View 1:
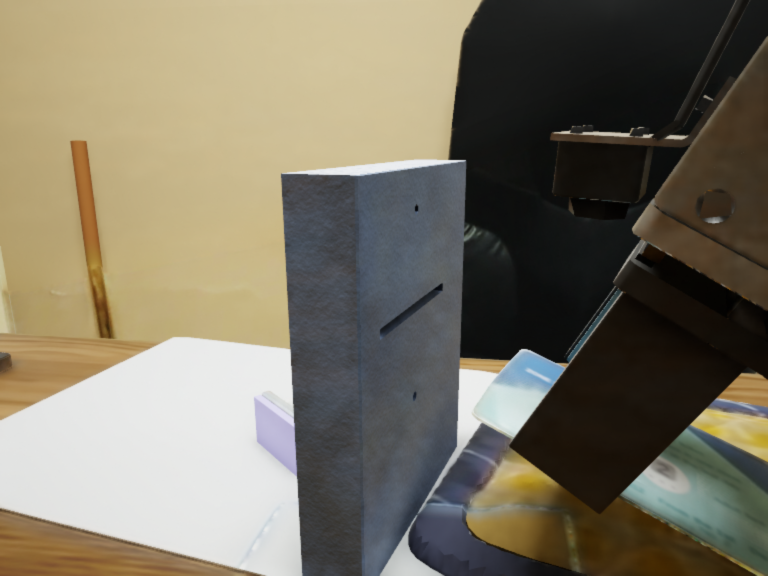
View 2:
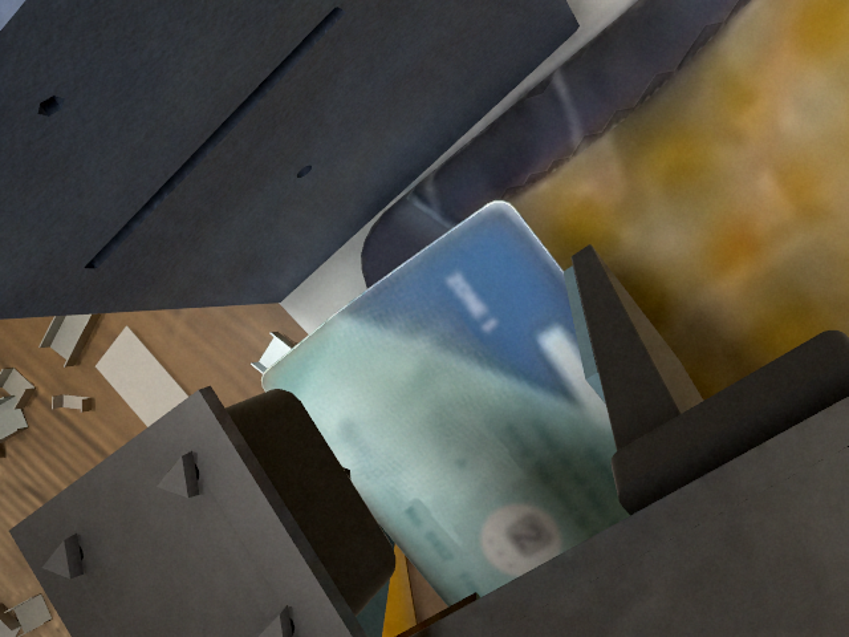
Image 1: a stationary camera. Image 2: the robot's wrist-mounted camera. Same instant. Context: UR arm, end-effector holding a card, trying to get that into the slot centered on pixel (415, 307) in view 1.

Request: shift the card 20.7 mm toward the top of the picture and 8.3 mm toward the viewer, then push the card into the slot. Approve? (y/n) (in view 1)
No. Swing the card's back end 18° toward the top of the picture and 2° toward the viewer, pivoting on its leading end. Then make that move, and slide it straight in.
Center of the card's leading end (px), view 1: [496, 375]
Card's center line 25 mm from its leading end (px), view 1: [562, 408]
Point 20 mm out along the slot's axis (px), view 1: [467, 313]
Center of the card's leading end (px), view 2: [368, 287]
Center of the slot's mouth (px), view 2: [207, 146]
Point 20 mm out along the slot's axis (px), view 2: [275, 235]
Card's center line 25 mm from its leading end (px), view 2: [449, 388]
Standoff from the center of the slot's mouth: 31.8 mm
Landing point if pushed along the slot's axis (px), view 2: [271, 162]
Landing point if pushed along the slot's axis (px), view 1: [415, 362]
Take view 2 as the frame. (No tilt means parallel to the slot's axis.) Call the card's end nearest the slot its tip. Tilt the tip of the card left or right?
Right
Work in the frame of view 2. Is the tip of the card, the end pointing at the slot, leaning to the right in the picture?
No
